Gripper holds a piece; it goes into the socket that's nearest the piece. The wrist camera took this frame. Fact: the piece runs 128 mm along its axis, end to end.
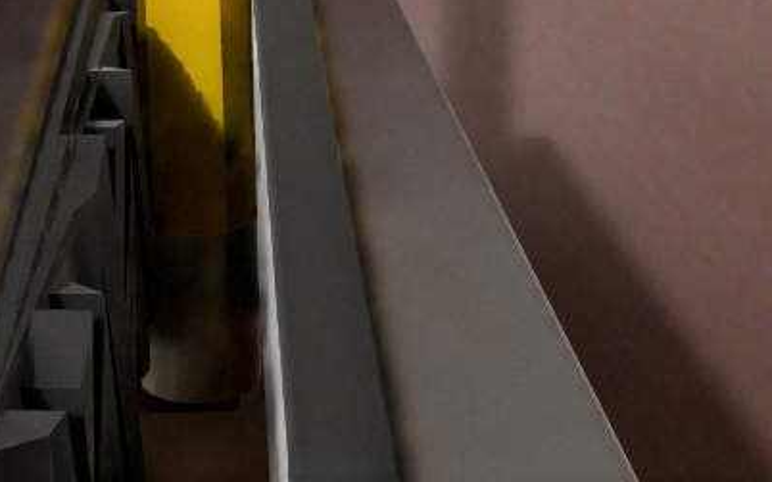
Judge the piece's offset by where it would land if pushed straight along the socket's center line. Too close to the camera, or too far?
Too close.
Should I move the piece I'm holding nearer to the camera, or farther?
I should move it farther.
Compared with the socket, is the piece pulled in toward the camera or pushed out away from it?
Pulled in
